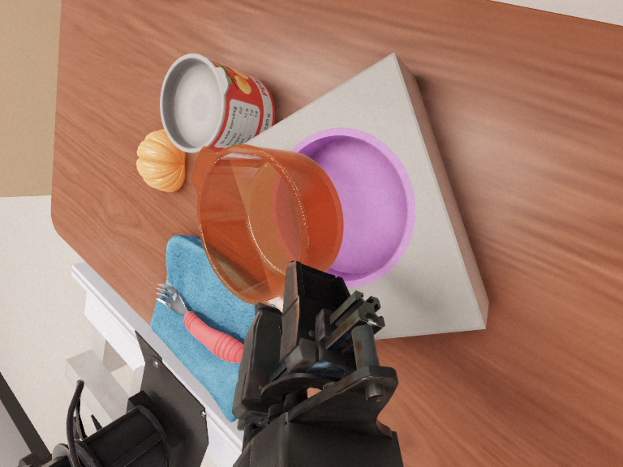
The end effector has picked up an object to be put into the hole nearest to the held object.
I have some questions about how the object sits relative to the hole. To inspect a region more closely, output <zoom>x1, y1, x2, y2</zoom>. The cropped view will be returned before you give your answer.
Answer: <zoom>170, 40, 470, 340</zoom>
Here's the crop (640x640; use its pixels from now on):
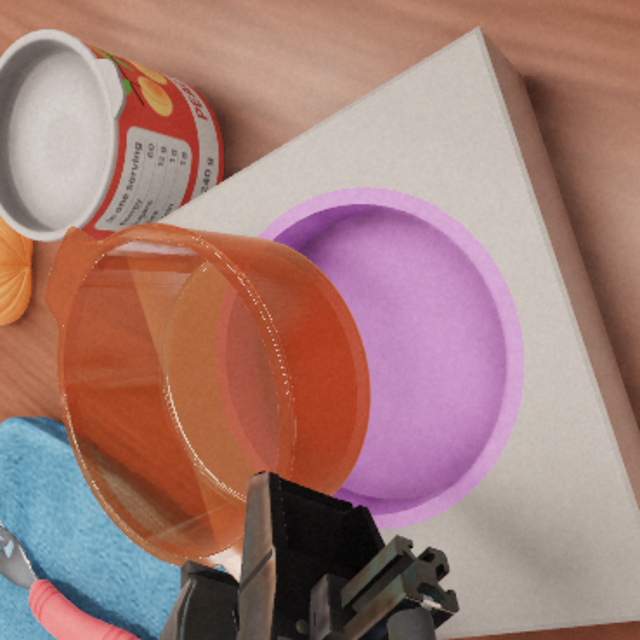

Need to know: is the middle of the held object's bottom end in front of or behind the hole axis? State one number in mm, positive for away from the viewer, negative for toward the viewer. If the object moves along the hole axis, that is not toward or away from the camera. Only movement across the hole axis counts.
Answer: 28

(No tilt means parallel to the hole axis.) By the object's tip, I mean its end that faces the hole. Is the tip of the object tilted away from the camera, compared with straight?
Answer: No
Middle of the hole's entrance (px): [349, 364]
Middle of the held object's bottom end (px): [256, 381]
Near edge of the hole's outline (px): [504, 335]
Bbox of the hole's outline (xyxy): [226, 204, 506, 514]
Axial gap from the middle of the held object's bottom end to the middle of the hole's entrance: 6 mm
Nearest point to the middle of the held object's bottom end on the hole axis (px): [340, 366]
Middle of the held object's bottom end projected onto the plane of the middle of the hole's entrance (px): [267, 379]
